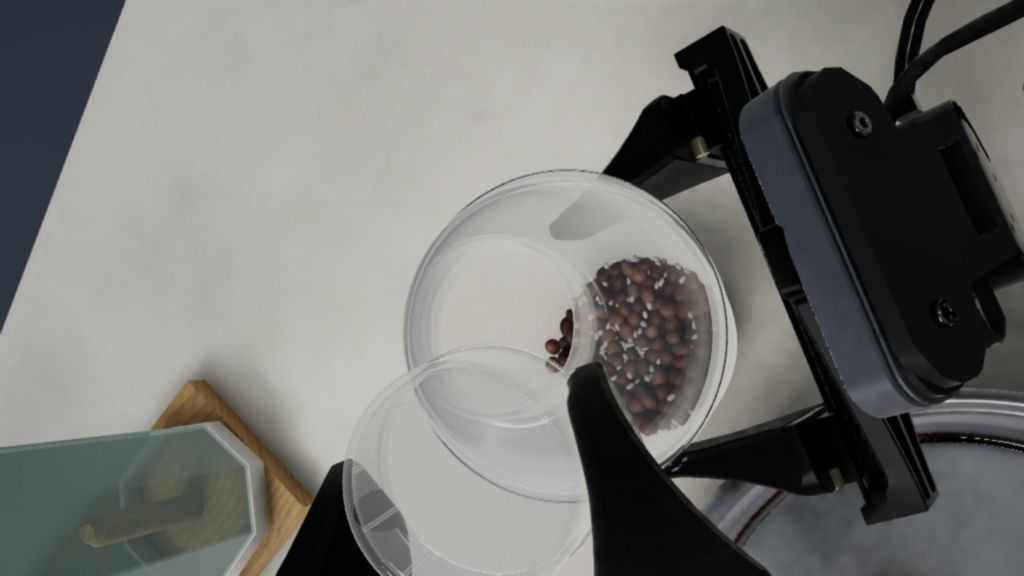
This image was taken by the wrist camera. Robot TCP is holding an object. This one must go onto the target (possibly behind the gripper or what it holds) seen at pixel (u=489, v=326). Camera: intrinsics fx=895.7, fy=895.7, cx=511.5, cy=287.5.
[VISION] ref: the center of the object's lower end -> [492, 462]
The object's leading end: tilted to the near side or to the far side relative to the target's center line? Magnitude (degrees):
far side, 5°
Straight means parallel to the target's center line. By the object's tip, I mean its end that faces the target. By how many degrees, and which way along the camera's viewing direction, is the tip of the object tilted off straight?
5° away from the camera
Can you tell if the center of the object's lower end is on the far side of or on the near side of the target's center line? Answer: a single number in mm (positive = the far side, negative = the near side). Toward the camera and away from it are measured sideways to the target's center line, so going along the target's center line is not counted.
-3
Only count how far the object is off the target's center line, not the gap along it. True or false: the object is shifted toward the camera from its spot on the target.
True
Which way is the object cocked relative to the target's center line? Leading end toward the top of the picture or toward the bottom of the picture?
up
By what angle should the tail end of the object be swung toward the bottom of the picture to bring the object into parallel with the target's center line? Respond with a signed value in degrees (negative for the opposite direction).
-4
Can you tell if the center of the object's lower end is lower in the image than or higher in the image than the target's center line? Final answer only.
lower
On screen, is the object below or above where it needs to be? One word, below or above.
below
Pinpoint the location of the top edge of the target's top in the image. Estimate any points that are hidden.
[479, 234]
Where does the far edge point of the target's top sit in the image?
[403, 337]
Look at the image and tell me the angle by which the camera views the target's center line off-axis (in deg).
20°
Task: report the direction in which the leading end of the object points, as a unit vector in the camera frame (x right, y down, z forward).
[0.22, 0.01, 0.98]
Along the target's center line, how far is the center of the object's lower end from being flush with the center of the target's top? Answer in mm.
16 mm
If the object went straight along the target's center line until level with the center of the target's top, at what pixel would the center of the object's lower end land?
[517, 453]
